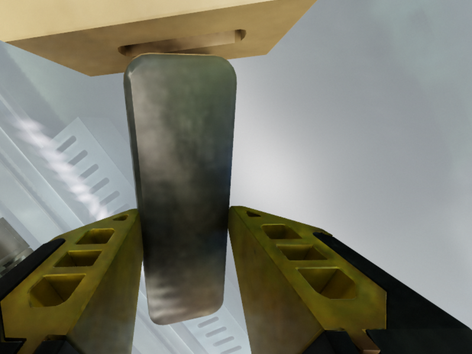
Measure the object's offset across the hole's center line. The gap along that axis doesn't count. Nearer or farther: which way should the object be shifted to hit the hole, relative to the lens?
Farther
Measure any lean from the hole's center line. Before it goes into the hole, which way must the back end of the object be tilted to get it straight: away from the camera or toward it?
The back end must be tilted 5° toward the camera.
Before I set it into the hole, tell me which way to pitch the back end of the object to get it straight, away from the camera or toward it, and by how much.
Toward the camera by 5°
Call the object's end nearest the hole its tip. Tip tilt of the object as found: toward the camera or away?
As found, the tip is tilted 5° toward the camera.
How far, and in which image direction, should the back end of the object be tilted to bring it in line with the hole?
4° to the right
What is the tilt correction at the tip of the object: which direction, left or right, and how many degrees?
Left, 4°
